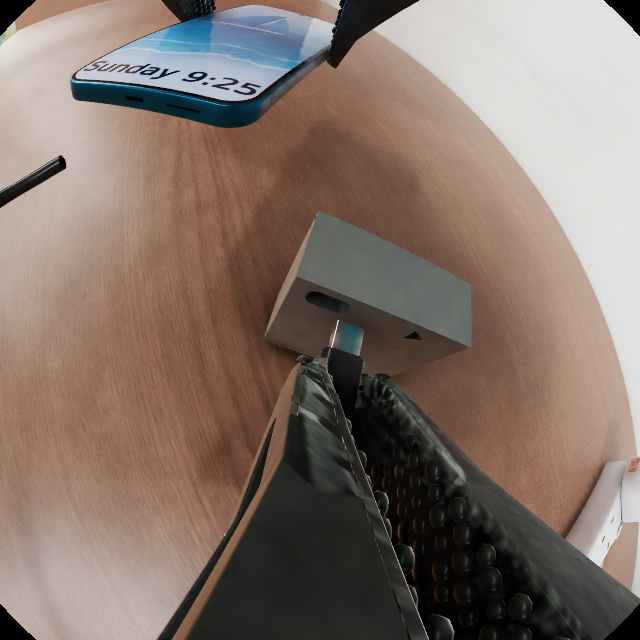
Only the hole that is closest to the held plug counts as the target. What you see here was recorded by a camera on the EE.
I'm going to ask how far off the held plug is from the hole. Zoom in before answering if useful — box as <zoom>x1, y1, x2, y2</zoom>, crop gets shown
<zoom>250, 260, 420, 430</zoom>
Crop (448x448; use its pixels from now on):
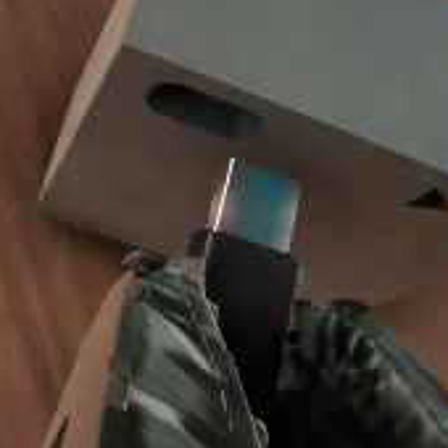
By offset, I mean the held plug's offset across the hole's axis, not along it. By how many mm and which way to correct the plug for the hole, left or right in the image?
7 mm left
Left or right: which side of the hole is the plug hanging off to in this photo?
right
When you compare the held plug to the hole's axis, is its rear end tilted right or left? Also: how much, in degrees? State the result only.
0 deg
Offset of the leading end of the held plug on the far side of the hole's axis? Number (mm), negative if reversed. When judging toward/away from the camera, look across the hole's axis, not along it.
+3
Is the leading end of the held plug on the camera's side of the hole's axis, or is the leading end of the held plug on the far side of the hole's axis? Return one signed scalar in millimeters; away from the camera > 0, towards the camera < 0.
+3
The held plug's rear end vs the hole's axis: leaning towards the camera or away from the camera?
away
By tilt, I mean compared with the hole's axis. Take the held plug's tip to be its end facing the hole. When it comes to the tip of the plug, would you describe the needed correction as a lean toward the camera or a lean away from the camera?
Away
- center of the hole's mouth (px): (206, 113)
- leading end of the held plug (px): (262, 172)
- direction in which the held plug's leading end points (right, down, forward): [0.24, -0.89, 0.38]
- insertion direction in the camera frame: [0.23, -0.88, 0.42]
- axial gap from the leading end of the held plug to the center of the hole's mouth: 3 mm
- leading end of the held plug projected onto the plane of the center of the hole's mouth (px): (269, 142)
